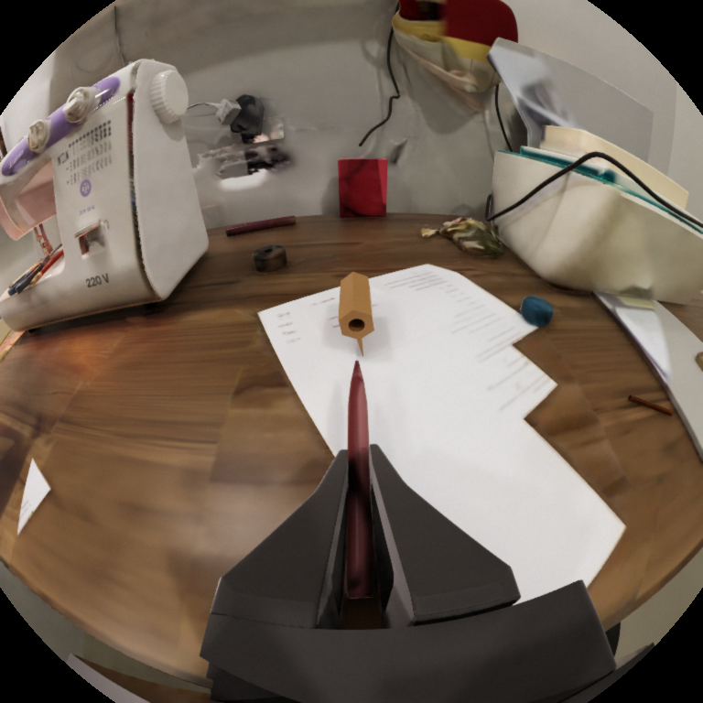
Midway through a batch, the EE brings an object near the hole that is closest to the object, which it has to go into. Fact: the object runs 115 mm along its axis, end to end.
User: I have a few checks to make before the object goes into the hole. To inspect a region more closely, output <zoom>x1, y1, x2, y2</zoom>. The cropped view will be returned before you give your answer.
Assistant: <zoom>300, 320, 410, 430</zoom>
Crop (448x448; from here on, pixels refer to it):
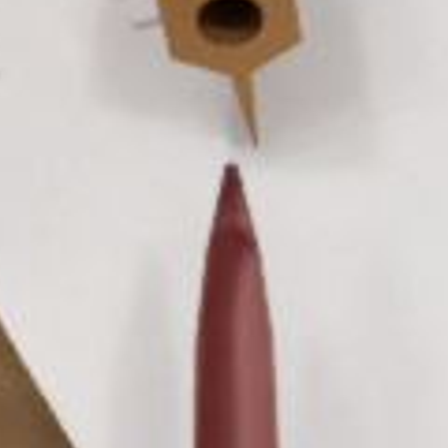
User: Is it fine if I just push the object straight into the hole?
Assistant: Yes. It's lined up and straight, so guide it straight in.
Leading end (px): (231, 165)
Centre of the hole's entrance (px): (229, 20)
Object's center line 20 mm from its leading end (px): (233, 279)
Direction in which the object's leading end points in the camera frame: [0.00, -0.67, 0.74]
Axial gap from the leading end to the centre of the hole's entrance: 32.8 mm
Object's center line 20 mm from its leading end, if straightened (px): (233, 279)
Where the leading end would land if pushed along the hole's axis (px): (228, 18)
